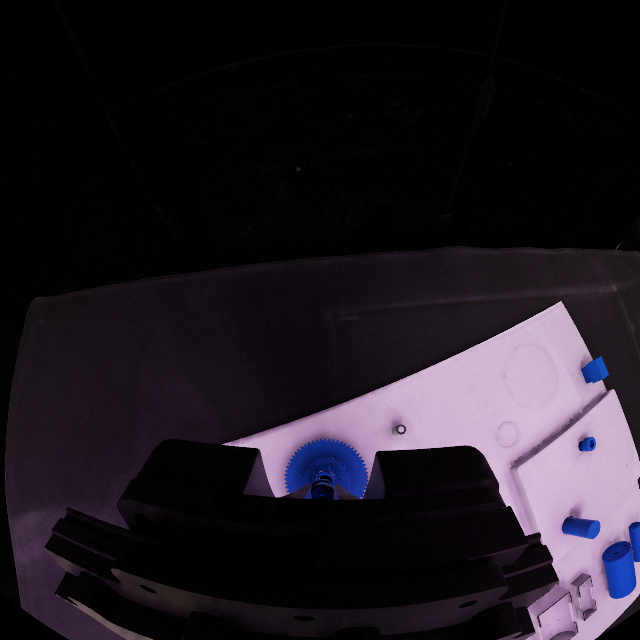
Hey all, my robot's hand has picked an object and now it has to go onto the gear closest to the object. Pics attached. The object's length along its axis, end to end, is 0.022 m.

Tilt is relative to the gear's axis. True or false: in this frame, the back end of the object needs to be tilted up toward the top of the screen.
True
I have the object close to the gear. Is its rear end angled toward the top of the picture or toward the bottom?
Bottom
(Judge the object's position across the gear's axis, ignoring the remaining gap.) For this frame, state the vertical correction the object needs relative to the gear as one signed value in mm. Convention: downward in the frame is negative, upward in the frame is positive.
+2.1 mm
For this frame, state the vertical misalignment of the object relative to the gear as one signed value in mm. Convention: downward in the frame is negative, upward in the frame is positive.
-2.1 mm
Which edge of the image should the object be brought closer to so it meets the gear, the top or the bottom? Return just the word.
top
